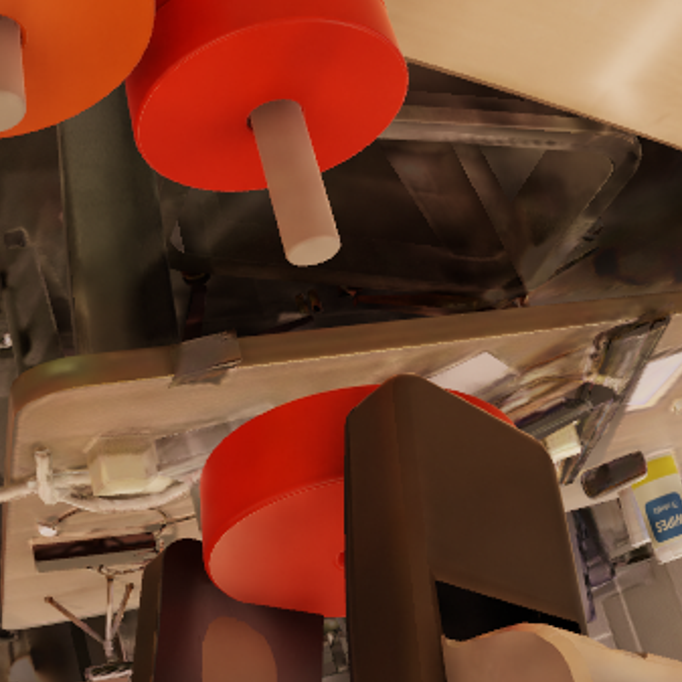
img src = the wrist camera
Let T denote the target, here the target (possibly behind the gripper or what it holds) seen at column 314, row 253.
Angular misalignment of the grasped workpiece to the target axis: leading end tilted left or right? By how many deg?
right, 7°
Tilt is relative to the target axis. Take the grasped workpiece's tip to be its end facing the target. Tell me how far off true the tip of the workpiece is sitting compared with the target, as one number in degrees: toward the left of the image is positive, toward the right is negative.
-7°
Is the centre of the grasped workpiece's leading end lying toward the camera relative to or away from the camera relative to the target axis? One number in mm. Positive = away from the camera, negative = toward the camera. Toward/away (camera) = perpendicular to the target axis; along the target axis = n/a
2.0
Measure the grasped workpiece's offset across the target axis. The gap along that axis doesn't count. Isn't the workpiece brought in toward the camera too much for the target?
No
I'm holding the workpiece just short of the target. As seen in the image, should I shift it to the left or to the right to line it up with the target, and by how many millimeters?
To the right, 1.8 mm
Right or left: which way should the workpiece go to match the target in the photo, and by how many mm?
Right, 1.8 mm
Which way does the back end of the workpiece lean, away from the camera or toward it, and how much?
Toward the camera, 16 degrees.
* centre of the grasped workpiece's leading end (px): (362, 474)
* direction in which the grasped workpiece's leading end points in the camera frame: [-0.16, -0.78, 0.60]
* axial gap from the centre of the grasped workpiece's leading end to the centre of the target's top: 27.4 mm
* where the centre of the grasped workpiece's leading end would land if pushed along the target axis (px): (302, 264)
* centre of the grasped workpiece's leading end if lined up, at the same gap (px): (376, 466)
